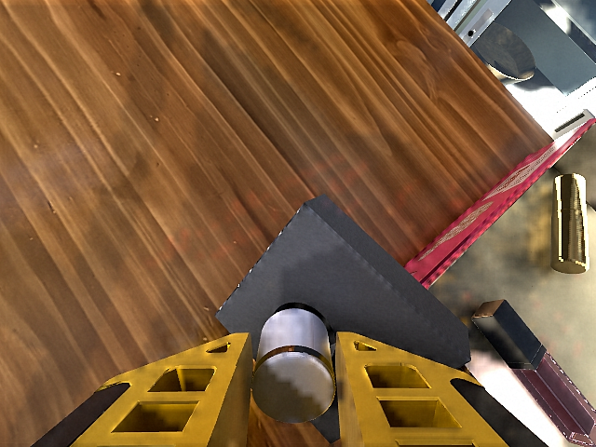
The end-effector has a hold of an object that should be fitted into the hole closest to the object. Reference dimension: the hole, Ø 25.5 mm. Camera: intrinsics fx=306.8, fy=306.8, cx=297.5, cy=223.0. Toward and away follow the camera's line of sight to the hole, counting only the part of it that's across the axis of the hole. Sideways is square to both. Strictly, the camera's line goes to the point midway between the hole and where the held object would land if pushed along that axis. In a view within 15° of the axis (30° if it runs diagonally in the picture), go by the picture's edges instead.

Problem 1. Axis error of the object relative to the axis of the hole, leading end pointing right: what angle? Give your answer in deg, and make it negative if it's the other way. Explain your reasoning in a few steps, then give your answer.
Leading end at (294, 336)
20 mm back along its center line: (293, 385)
If it were straight, that would be at (262, 378)
The difference has a component of 29.2 px right
At about 3.93 px/mm, that's 29.2 / 3.93 = 7.4 mm
Its rear end leans asin(7.4 / 20) = 22° that way, so its leading end points left
Answer: -22

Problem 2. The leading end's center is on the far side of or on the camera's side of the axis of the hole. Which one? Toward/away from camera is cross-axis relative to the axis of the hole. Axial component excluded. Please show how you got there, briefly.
Leading end at (294, 336), hole at (301, 335)
Gap along the axis ≈ 9.5 mm
Pushed straight in, it lands at (306, 321)
Its miss has a component of 13.1 px towards the camera
Scale that way ≈ 2.22 px/mm
Offset = 13.1 / 2.22 = 5.9 mm
Answer: Camera's side
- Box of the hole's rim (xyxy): [270, 302, 335, 366]
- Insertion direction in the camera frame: [0.42, -0.23, 0.88]
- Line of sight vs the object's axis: 36°
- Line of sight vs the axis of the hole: 41°
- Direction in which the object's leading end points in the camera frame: [0.00, -0.28, 0.96]
